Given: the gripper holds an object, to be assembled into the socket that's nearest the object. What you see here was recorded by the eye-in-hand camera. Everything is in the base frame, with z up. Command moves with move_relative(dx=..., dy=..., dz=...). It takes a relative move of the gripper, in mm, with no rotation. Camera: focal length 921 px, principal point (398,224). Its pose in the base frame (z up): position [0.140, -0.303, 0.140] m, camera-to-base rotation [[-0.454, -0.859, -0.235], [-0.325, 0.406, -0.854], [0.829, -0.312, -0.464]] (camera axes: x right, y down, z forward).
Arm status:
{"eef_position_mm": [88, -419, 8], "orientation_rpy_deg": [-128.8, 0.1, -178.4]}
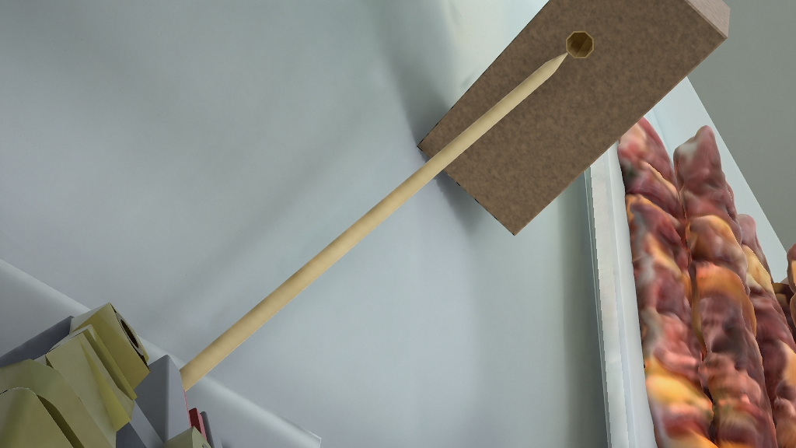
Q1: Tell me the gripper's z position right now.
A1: 8
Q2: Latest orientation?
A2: [-128.8, 0.1, -178.4]
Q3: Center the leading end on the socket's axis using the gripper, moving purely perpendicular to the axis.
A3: move_relative(dx=-2, dy=0, dz=1)
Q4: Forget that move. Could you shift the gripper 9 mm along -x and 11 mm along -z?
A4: move_relative(dx=-9, dy=0, dz=-11)
